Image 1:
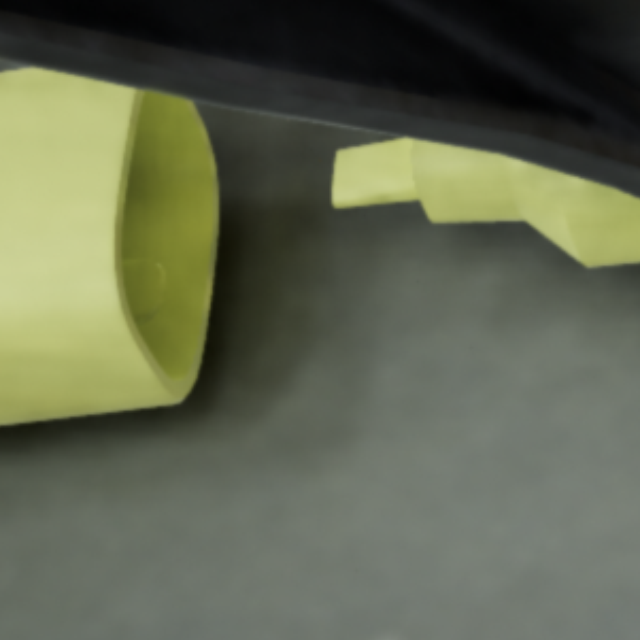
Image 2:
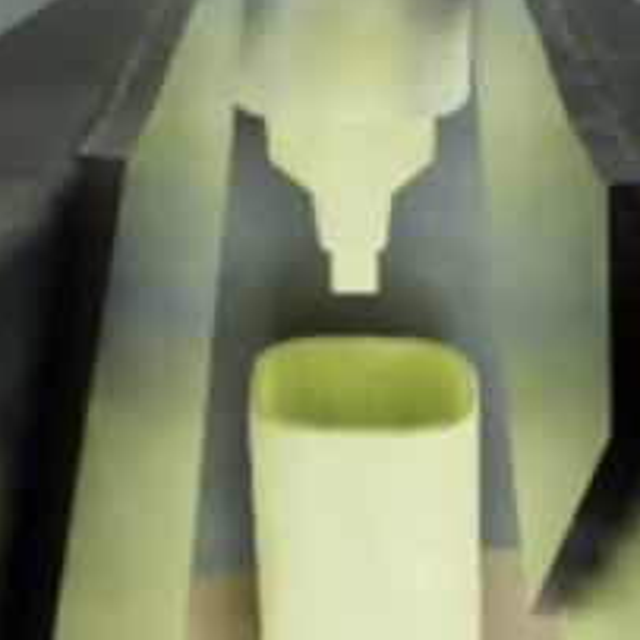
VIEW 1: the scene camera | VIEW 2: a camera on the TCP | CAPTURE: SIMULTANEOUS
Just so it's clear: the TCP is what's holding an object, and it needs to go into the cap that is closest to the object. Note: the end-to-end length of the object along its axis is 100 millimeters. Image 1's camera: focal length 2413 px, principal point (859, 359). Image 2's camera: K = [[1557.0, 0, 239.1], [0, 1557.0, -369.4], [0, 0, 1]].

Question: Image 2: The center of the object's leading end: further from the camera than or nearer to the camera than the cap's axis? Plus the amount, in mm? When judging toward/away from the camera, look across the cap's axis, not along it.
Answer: 1.6 mm nearer

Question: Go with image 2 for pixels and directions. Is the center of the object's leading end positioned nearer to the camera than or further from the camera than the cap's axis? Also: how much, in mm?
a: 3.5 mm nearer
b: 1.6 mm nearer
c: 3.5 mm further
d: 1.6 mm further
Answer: b
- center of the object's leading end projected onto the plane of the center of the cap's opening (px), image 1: (161, 202)
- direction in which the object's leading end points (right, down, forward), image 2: [0.04, 0.98, 0.20]
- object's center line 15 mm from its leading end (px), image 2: (351, 155)
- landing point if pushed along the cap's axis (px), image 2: (357, 393)
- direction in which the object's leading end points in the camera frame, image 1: [-0.99, 0.13, 0.10]
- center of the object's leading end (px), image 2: (354, 289)
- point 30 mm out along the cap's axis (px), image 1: (617, 164)
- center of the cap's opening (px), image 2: (362, 382)
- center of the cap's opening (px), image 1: (169, 224)
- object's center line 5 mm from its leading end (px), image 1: (411, 168)

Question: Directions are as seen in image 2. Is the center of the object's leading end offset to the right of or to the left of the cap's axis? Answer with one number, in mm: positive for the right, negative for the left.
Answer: -0.5
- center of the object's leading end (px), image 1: (336, 179)

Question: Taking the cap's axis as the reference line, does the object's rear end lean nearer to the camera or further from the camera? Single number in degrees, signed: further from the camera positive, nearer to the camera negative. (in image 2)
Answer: -1

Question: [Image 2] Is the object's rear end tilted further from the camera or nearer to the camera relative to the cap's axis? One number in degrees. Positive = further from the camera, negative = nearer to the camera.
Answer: -1
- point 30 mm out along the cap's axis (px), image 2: (353, 116)

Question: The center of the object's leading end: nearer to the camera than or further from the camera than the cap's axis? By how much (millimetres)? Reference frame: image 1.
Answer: 0.9 mm nearer

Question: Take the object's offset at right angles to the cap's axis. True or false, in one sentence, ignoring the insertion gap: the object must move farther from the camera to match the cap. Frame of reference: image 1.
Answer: True, it must move farther from the camera.
